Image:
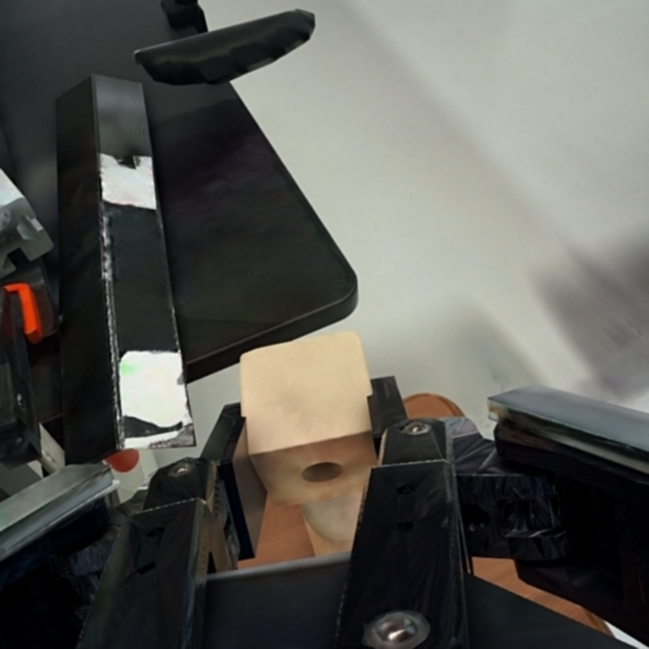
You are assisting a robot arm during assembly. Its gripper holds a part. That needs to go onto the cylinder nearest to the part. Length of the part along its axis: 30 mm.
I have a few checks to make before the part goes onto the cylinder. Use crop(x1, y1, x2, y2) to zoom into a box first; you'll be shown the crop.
crop(230, 370, 450, 590)
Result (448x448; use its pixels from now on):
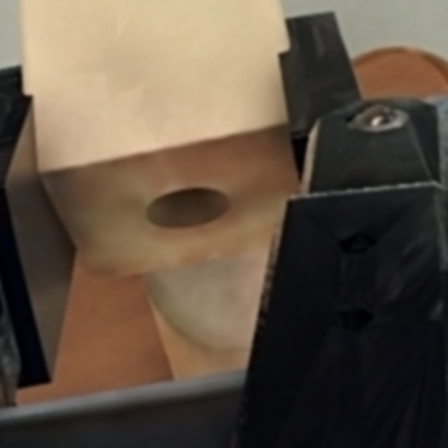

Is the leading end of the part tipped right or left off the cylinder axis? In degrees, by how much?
4° right

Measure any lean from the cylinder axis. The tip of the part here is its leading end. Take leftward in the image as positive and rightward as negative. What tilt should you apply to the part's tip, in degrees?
4°

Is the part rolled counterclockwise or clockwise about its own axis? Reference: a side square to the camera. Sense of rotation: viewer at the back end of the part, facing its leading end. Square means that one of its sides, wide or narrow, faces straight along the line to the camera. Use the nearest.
clockwise

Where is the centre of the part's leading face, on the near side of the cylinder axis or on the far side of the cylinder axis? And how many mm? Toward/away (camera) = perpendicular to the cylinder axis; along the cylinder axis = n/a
3 mm to the far side

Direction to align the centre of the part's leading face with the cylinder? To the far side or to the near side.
near side

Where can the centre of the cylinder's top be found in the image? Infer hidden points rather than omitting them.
[241, 248]

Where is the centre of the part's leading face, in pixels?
[193, 159]

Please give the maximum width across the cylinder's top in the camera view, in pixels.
207

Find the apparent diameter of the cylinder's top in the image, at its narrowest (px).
196

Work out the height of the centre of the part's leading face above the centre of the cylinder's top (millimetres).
23

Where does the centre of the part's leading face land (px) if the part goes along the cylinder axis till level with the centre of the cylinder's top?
[207, 233]
